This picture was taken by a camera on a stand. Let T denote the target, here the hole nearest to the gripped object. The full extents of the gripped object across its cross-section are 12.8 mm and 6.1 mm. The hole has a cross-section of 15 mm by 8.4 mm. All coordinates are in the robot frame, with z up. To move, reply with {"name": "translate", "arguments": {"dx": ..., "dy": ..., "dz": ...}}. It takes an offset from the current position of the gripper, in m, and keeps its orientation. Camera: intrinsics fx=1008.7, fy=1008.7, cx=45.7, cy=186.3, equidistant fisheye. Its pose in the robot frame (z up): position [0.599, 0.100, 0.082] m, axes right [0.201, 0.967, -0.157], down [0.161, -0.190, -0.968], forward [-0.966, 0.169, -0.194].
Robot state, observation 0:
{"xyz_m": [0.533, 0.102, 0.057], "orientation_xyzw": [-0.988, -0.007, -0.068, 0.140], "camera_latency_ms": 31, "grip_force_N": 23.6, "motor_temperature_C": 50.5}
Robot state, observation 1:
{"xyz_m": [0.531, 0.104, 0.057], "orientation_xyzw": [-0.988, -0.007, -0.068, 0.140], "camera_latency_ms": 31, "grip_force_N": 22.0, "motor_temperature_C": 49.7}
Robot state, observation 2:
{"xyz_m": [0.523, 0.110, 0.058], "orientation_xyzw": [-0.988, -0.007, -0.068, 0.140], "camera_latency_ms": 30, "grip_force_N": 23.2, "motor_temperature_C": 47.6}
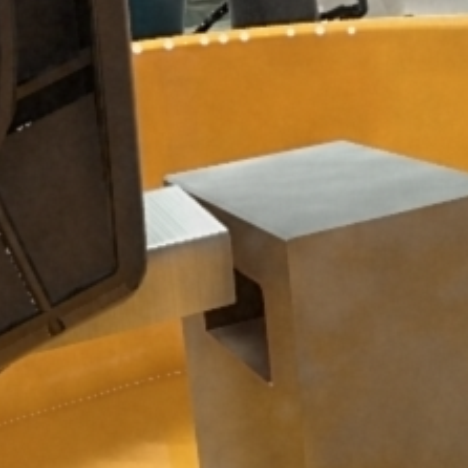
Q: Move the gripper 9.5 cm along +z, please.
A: {"name": "translate", "arguments": {"dx": 0.000, "dy": 0.000, "dz": 0.095}}
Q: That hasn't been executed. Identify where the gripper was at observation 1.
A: [0.531, 0.104, 0.057]
